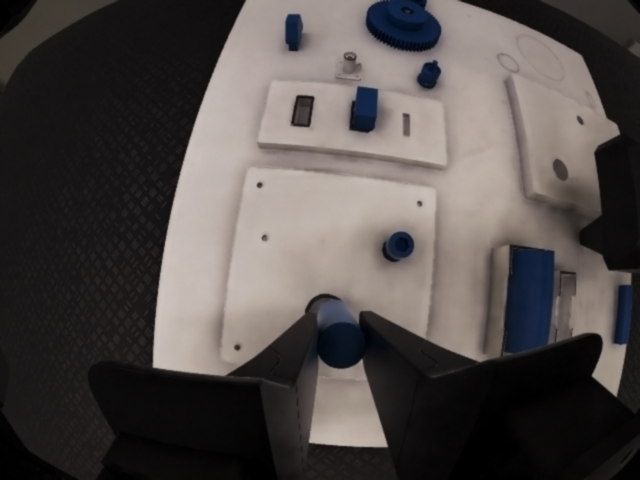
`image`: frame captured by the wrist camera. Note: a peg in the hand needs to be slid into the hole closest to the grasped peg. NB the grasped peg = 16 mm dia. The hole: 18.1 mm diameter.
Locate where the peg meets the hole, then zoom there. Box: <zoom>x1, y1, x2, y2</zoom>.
<zoom>280, 260, 380, 360</zoom>
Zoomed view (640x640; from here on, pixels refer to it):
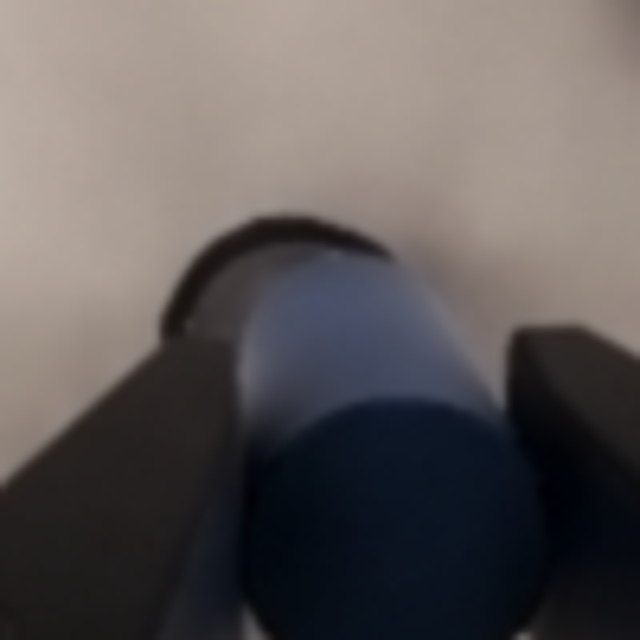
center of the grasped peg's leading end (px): x=348, y=355
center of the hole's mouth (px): x=295, y=353
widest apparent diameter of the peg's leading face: 213 px
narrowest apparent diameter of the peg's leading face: 204 px
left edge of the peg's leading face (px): x=241, y=356
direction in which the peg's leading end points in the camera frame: [0.00, 0.05, 1.00]
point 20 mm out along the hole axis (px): x=299, y=381
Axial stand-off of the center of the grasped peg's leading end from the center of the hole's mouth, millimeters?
Hard to tell when looking along the axis: about 2 to 18 mm. A look from the side would help.
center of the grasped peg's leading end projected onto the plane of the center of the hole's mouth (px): x=343, y=343
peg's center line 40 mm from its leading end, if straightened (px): x=377, y=428
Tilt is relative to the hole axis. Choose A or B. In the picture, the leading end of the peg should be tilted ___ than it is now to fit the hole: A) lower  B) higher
A
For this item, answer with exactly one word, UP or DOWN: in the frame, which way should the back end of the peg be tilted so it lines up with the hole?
UP
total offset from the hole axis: 3.9 mm
